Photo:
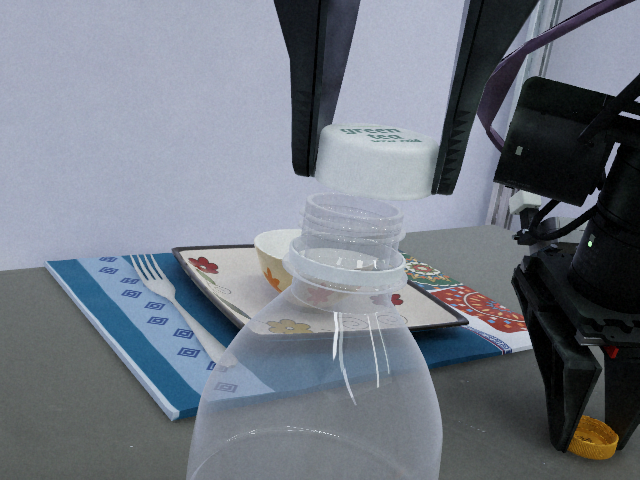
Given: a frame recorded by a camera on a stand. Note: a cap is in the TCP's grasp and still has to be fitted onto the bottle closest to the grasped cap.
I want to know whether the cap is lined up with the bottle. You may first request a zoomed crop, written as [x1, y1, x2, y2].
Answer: [260, 120, 470, 330]
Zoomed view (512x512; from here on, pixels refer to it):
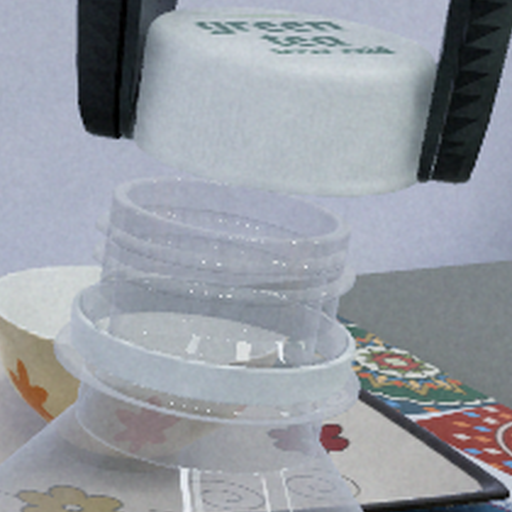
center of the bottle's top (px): (232, 206)
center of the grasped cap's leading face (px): (276, 153)
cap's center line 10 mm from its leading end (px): (290, 59)
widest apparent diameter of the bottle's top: 241 px
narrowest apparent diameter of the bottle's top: 54 px
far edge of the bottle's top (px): (237, 181)
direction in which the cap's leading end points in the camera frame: [-0.11, 0.93, 0.34]
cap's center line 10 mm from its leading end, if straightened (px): (292, 58)
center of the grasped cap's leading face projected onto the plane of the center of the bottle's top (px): (268, 202)
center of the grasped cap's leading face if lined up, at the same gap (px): (240, 156)
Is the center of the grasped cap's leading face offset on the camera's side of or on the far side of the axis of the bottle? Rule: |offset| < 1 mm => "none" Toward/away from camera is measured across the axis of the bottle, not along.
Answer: far side
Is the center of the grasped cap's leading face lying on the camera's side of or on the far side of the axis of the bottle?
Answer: far side
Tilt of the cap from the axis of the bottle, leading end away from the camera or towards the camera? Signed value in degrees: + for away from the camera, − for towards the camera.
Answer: 3.7
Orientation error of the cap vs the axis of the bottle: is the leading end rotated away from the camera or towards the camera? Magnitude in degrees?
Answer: 3.7 deg away
